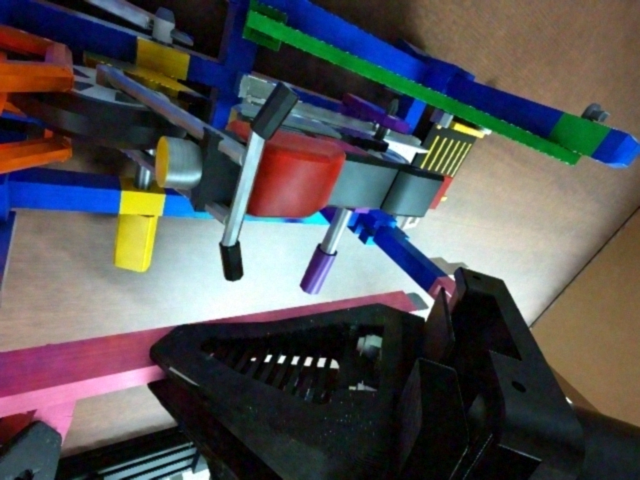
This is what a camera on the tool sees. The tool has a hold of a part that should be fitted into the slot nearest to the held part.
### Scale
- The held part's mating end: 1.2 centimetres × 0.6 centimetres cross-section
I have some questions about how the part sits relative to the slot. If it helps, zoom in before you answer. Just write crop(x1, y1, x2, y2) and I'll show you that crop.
crop(390, 240, 500, 350)
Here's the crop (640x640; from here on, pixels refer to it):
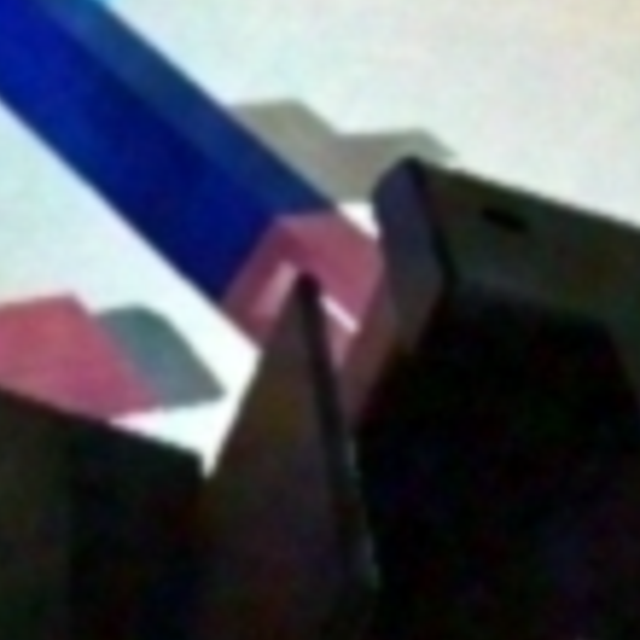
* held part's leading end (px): (190, 365)
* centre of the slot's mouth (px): (332, 346)
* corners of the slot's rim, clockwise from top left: (288, 262), (418, 380), (378, 434), (253, 314)
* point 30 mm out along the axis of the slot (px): (128, 377)
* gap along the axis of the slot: 0.81 cm
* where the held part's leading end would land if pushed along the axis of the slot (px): (241, 358)
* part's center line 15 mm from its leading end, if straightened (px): (87, 381)
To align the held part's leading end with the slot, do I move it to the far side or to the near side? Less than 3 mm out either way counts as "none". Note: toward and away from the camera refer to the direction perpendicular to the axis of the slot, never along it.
near side
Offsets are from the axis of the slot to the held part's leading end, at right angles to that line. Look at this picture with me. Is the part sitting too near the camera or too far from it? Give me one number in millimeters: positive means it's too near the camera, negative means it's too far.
-10.3 mm
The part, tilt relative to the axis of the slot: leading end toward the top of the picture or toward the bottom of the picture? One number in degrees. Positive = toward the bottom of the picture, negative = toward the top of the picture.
-1.5
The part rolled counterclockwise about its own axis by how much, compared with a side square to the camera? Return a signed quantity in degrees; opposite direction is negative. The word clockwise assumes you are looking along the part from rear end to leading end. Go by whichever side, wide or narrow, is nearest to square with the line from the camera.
+32.1
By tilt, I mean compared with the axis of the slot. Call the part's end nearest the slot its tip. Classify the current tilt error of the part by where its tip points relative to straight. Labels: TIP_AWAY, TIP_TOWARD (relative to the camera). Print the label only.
TIP_TOWARD
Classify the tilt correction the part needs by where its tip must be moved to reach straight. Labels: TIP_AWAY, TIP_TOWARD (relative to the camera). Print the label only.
TIP_AWAY
